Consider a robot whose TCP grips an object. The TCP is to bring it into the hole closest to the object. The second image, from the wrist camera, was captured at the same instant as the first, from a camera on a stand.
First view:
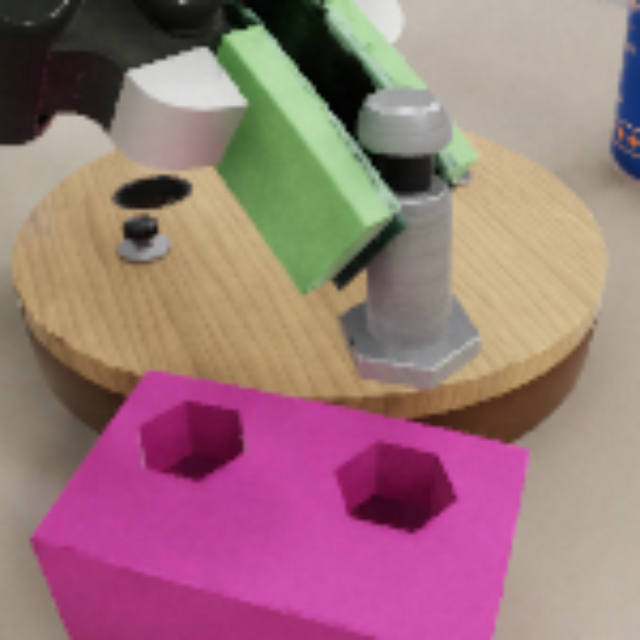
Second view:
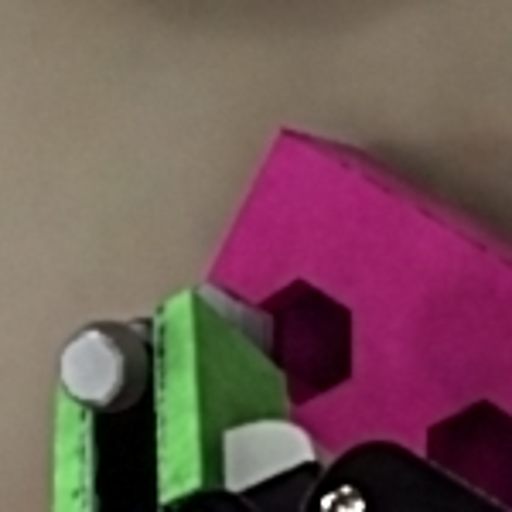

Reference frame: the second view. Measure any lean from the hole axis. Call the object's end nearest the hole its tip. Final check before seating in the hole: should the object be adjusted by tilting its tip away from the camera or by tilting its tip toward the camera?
It should be adjusted by tilting its tip 3.9° toward the camera.
